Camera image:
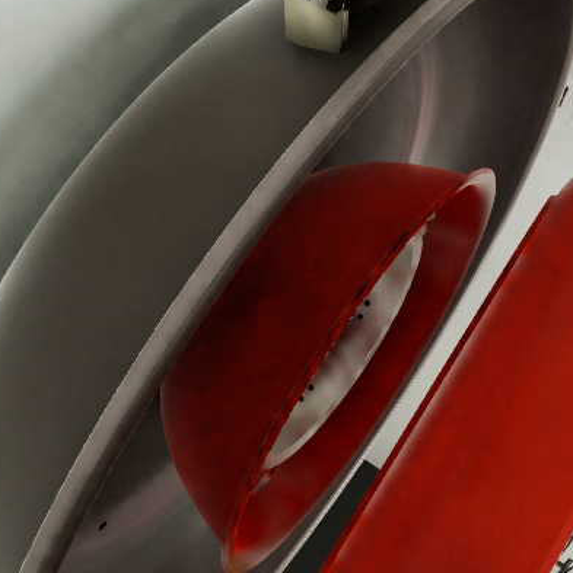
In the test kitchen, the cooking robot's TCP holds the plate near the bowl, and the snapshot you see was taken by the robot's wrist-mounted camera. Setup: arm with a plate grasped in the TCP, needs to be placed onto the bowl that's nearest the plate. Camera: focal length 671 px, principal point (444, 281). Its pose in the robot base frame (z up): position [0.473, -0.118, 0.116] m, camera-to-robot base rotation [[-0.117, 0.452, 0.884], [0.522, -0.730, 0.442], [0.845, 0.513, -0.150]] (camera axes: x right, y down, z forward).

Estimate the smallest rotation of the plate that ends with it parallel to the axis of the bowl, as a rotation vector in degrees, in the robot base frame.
[2, -4, 0]
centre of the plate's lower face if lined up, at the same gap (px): (432, 403)
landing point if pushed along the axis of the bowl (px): (363, 366)
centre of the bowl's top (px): (379, 369)
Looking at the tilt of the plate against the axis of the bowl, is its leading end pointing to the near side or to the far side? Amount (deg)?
4° to the near side
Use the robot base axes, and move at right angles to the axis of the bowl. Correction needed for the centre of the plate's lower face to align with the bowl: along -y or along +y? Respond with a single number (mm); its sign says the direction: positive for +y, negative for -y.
10
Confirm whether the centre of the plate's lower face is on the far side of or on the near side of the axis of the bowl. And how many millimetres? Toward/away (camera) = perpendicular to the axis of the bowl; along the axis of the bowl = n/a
Unclear from this view: somewhere between 33 mm to the near side and 19 mm to the near side. A closer look or another angle would help.
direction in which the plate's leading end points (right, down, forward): [-0.85, -0.52, 0.08]
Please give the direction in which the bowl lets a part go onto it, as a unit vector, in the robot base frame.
[0.00, 0.00, -1.00]
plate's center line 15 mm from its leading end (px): (464, 430)
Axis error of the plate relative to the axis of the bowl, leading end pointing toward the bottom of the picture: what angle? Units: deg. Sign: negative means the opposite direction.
1
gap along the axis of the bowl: 23 mm
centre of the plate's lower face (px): (423, 404)
